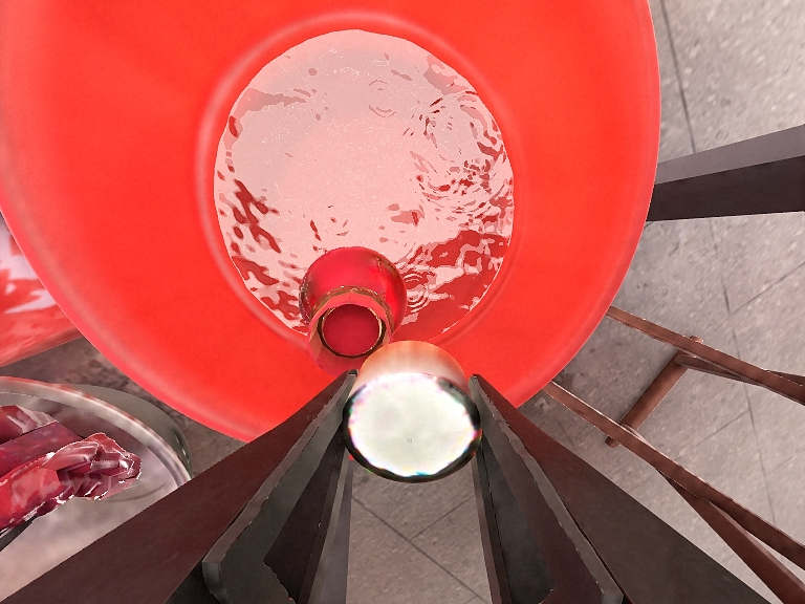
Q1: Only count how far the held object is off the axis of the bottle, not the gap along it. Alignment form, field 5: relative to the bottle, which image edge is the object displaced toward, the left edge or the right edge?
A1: Right edge
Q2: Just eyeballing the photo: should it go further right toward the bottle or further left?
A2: It should go further left.
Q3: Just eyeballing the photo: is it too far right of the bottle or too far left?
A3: It's too far right.
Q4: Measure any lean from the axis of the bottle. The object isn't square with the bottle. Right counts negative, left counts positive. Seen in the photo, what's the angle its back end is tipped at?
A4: 12°
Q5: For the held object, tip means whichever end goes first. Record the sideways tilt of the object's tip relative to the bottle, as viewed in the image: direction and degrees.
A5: Right, 12°
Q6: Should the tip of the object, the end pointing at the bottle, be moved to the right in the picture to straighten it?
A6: No
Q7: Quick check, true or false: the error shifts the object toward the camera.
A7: False
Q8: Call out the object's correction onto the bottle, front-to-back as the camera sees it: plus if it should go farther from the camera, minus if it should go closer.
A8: -15.2 mm
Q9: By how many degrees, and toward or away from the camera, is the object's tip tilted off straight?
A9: 2 degrees, toward the camera.
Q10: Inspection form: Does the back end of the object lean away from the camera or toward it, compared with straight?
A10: The back end leans 2° away from the camera.
